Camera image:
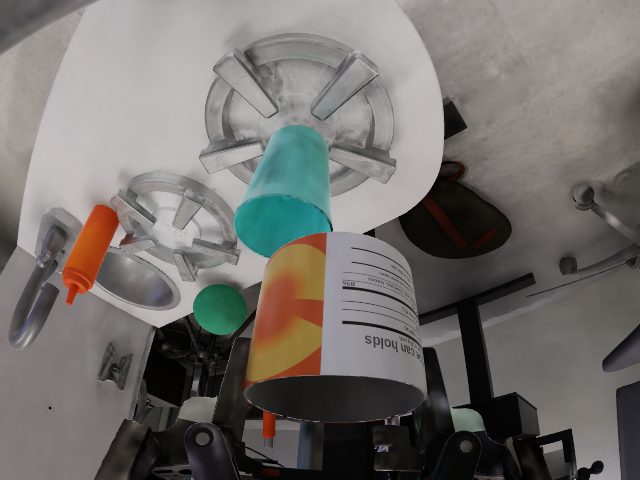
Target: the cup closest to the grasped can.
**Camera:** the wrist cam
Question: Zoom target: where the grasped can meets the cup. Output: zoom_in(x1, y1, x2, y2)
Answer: zoom_in(180, 140, 510, 470)
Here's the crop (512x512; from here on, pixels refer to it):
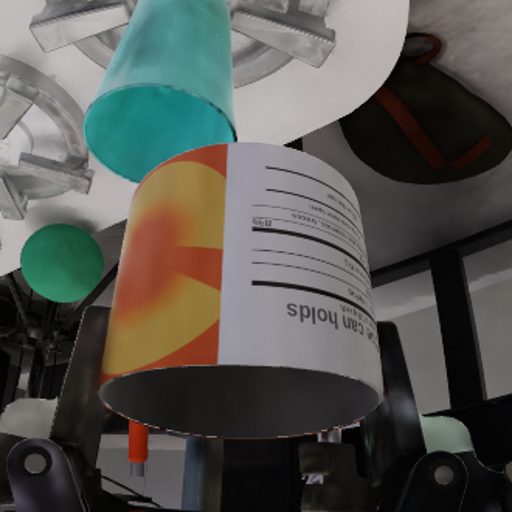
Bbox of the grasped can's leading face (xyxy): [131, 139, 358, 277]
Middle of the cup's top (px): (158, 142)

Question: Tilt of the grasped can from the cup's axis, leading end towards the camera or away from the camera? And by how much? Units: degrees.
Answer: Away, 4°

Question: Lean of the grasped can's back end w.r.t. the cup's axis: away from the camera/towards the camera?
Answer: Towards
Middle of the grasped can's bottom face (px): (244, 220)
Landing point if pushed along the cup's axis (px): (246, 156)
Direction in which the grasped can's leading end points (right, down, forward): [0.05, -0.72, 0.69]
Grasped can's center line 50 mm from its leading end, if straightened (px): (237, 395)

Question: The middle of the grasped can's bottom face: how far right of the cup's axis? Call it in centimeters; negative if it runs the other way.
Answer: +2.8

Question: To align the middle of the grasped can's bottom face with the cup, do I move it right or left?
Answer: Left
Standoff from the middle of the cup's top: 2.4 cm

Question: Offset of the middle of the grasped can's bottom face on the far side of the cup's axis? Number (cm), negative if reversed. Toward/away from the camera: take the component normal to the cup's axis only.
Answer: +0.2

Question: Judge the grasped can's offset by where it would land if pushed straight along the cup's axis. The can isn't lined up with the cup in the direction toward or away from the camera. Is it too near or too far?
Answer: Too far
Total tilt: 4°
